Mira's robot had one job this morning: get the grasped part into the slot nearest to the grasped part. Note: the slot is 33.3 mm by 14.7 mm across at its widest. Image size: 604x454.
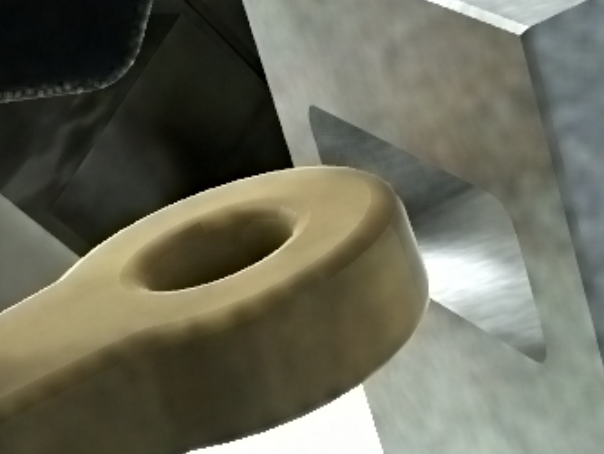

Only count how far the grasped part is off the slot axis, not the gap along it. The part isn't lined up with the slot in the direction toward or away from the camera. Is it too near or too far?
Too near

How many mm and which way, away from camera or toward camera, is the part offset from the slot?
2.7 mm toward the camera.

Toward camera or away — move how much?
2.7 mm away from the camera.

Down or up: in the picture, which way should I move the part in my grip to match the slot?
down

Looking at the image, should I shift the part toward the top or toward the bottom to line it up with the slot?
Shift it toward the bottom of the image.

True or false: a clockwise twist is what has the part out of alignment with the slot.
False
